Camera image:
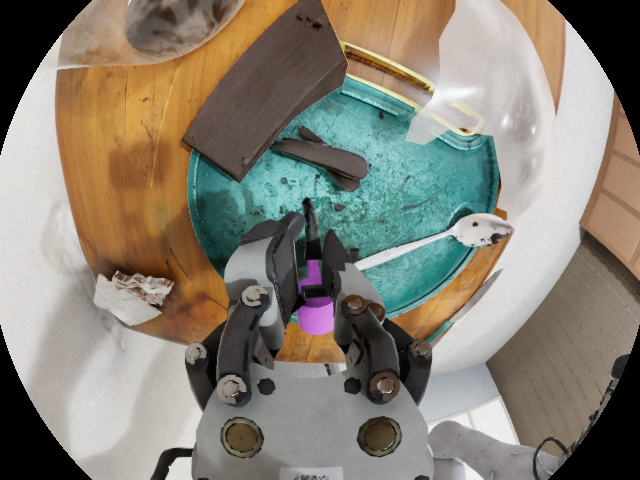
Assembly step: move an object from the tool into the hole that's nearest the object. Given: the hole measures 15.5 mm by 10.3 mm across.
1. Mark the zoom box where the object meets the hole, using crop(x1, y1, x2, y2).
crop(240, 180, 390, 330)
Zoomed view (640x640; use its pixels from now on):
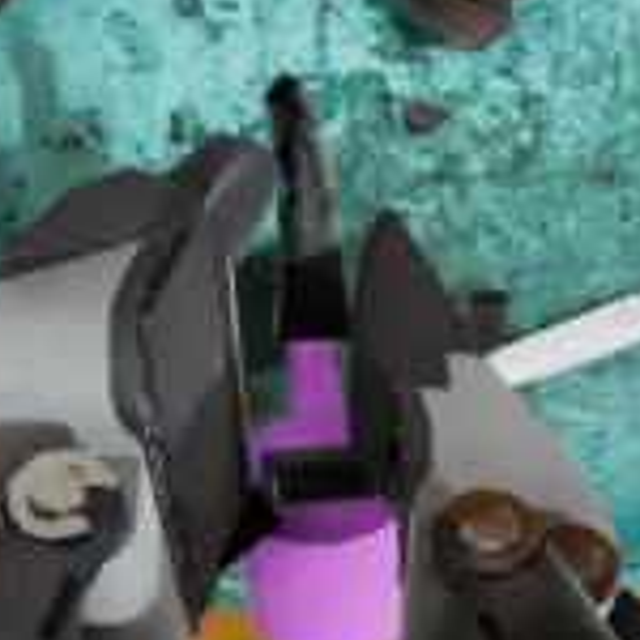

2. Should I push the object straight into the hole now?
Not yet. Swing the object's back end 5.9° away from the camera, pivoting on its leading end. Roll it 2.9° counterclockwise, as seen from its back end. Then slide it straight in.

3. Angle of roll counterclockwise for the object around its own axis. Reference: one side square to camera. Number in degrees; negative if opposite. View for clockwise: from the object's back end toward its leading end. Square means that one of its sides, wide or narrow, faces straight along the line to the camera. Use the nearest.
-2.4
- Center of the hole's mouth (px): (322, 474)
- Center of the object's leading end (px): (312, 333)
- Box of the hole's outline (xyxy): [272, 447, 373, 500]
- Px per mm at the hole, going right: 6.4
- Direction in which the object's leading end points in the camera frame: [0.05, 0.78, 0.62]
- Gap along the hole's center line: 27.7 mm
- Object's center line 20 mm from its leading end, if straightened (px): (304, 207)
